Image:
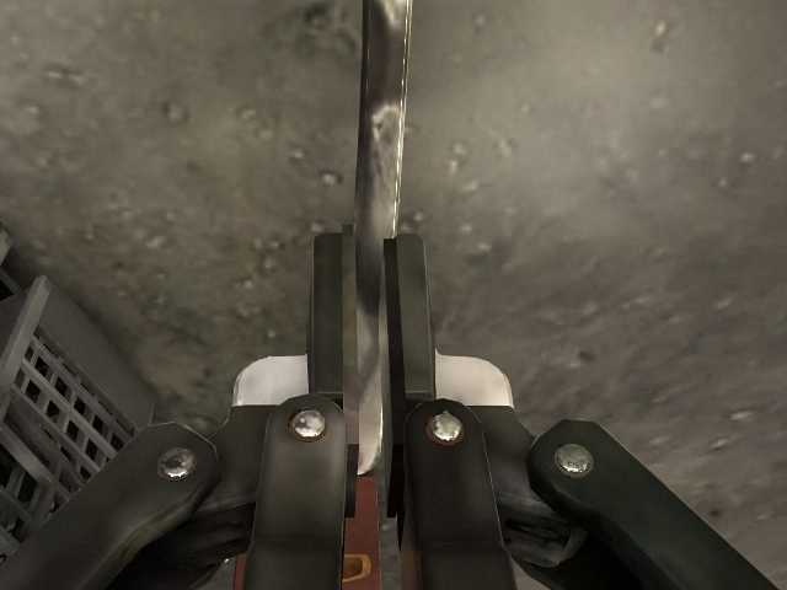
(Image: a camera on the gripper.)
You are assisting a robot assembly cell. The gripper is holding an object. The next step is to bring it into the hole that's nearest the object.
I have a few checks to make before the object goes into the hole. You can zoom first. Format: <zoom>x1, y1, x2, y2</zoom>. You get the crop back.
<zoom>140, 190, 540, 590</zoom>
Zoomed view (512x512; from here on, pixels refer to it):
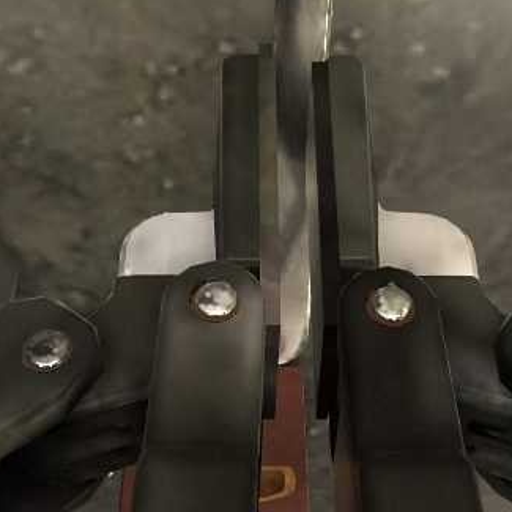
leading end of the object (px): (275, 360)
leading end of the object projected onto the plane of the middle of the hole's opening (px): (268, 475)

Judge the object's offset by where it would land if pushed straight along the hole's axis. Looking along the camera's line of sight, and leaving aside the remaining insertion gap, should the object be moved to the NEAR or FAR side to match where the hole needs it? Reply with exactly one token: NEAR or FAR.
NEAR

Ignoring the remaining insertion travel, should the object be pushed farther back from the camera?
No.
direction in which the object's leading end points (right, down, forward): [-0.06, 0.67, 0.74]
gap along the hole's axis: 33.9 mm
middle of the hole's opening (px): (243, 484)
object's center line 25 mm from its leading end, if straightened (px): (280, 262)

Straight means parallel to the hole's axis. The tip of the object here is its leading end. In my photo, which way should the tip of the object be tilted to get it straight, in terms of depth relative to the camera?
Toward the camera
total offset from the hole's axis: 5.8 mm
